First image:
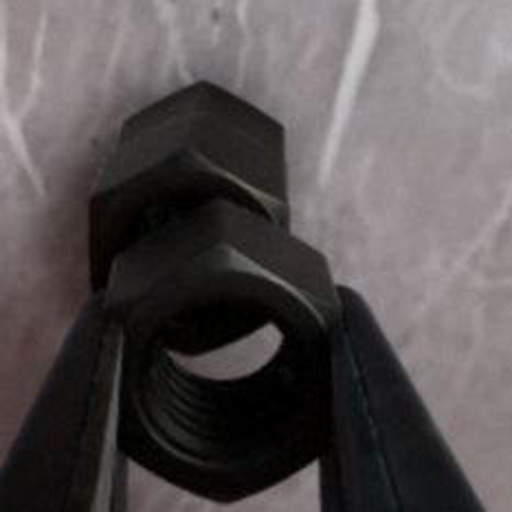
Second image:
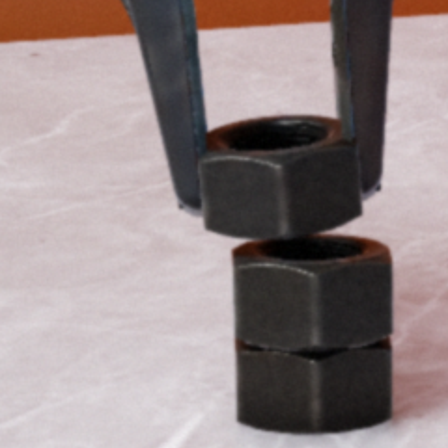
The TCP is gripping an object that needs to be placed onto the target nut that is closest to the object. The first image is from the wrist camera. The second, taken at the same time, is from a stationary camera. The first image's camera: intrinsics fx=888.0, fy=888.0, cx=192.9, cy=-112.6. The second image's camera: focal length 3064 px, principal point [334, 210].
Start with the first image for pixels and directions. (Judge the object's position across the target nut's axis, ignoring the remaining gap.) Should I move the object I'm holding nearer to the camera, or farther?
I should move it nearer.
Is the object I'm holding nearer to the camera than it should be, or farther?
It's farther than it should be.
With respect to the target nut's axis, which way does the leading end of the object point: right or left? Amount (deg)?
4 degrees left
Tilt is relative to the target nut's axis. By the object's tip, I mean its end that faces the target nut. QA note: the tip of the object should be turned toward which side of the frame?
Right
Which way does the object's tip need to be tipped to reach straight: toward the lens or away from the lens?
Toward the lens, by 6°.
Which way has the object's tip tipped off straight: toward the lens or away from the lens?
Away from the lens, by 6°.
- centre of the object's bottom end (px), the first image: [220, 311]
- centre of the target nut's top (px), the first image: [187, 260]
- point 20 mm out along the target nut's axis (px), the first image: [167, 380]
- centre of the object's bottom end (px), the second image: [282, 217]
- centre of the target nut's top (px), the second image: [311, 248]
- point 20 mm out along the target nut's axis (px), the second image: [309, 116]
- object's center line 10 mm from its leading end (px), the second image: [276, 153]
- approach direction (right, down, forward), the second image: [0.01, 0.98, 0.19]
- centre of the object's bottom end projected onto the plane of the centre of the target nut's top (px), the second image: [282, 244]
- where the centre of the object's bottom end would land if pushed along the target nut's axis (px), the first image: [222, 289]
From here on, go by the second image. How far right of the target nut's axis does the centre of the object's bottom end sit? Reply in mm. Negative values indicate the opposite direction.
-4
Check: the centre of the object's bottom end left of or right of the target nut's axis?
left
